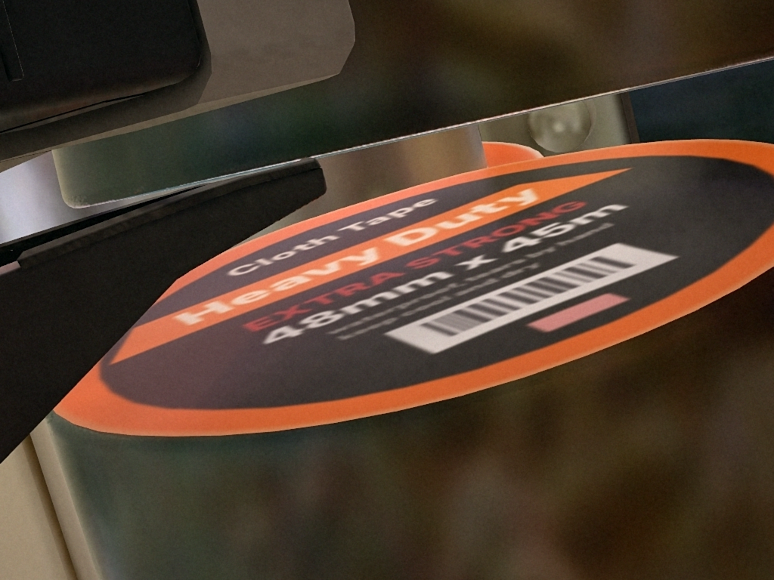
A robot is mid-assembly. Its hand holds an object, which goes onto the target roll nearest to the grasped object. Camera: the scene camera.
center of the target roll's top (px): (434, 267)
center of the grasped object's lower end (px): (490, 119)
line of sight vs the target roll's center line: 75 degrees
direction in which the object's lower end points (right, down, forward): [0.21, 0.98, 0.07]
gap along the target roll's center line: 21.5 mm
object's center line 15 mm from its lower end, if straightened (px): (464, 20)
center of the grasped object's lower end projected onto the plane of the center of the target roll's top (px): (526, 258)
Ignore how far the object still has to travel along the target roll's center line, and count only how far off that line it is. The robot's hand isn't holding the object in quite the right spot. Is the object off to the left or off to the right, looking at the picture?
It's off to the right.
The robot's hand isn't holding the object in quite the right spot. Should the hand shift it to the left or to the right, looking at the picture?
It should shift it to the left.
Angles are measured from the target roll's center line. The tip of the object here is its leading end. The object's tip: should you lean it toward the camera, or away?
away
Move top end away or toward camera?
toward
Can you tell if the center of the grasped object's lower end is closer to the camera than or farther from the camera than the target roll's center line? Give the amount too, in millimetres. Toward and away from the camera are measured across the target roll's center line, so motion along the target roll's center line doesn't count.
closer, 8.7 mm
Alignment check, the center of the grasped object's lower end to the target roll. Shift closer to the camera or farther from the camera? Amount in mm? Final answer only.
farther, 8.7 mm
